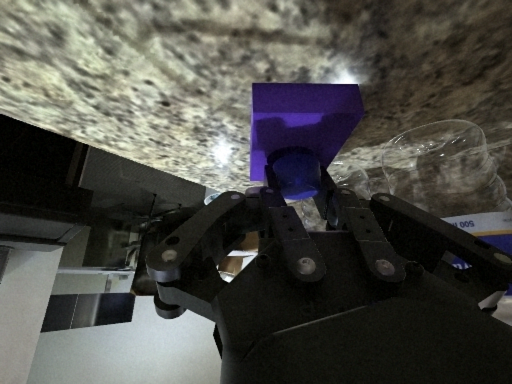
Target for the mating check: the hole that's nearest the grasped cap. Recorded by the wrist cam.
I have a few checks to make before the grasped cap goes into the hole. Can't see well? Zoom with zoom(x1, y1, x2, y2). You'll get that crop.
zoom(260, 110, 360, 210)
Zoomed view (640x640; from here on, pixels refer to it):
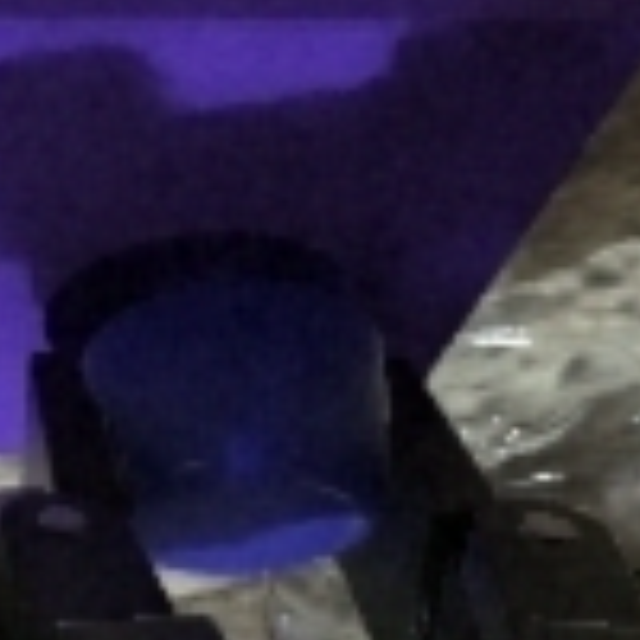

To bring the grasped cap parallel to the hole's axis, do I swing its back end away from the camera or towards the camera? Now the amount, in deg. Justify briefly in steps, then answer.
If it were straight, the grasped cap would be seen about 63° from end-on
It's seen about 59° from end-on
Its back end leans 63 - 59 = 4° towards the camera, so its leading end points away from the camera
Answer: away, 4 degrees

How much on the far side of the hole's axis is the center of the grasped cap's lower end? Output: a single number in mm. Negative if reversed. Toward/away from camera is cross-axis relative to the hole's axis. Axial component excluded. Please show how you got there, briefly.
Leading end at [229, 358], hole at [196, 315]
Gap along the axis ≈ 4.6 mm
Pushed straight in, it lands at [225, 320]
Its miss has a component of 8.0 px away from the camera
Scale that way ≈ 4.51 px/mm
Offset = 8.0 / 4.51 = 1.8 mm
Answer: +1.8

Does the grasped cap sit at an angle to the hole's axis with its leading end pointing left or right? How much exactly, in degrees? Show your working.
Leading end at [229, 358]
20 mm back along its center line: [241, 530]
If it were straight, that would be at [246, 534]
The difference has a component of 4.0 px left
At about 10.04 px/mm, that's 4.0 / 10.04 = 0.4 mm
Its back end leans asin(0.4 / 20) = 1° that way, so its leading end points right
Answer: right, 1 degree
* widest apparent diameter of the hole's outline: 312 px
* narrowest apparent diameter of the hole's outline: 150 px
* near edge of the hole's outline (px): [186, 234]
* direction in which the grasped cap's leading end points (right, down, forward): [0.00, -0.91, 0.42]
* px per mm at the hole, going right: 9.5
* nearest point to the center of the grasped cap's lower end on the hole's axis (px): [199, 354]
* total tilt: 4 degrees
